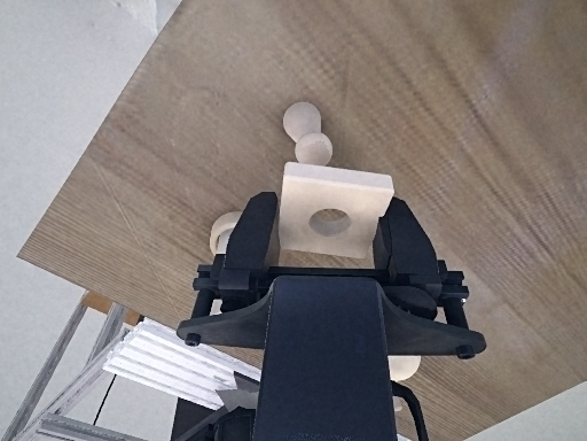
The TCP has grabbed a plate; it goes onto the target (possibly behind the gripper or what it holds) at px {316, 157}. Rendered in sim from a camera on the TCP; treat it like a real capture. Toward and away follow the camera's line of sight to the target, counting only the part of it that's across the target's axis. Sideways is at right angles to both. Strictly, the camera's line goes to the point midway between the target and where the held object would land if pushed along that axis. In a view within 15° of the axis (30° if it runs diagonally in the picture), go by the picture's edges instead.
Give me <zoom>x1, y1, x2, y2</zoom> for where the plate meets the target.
<zoom>230, 100, 410, 280</zoom>
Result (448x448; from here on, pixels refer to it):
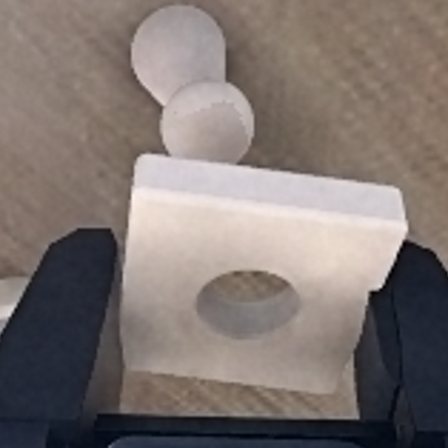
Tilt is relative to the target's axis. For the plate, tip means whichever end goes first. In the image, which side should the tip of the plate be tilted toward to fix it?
Left
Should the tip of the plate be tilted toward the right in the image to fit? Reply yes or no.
no
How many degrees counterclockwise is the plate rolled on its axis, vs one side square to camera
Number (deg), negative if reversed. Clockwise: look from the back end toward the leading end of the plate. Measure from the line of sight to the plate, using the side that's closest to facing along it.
-10
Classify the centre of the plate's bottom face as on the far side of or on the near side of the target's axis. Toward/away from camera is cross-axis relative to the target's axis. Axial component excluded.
Far side
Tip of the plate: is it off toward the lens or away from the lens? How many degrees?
Toward the lens, 10°
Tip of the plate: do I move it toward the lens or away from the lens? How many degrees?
Away from the lens, 10°
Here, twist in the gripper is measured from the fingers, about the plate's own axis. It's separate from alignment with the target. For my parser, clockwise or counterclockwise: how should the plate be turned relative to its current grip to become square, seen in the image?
counterclockwise
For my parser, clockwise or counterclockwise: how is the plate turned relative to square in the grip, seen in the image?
clockwise
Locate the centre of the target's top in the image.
(214, 144)
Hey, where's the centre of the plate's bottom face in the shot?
(245, 264)
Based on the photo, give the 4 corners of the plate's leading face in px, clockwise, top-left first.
(137, 148), (404, 181), (331, 355), (118, 330)
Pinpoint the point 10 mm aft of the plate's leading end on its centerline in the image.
(245, 305)
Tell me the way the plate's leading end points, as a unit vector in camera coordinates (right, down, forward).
[0.07, -0.74, 0.66]
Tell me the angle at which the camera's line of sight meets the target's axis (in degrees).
25°
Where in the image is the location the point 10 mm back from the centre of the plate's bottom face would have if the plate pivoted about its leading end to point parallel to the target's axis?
(256, 294)
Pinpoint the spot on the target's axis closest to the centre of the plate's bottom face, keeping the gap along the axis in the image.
(243, 217)
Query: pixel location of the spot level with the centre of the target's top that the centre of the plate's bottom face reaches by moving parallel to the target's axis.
(217, 186)
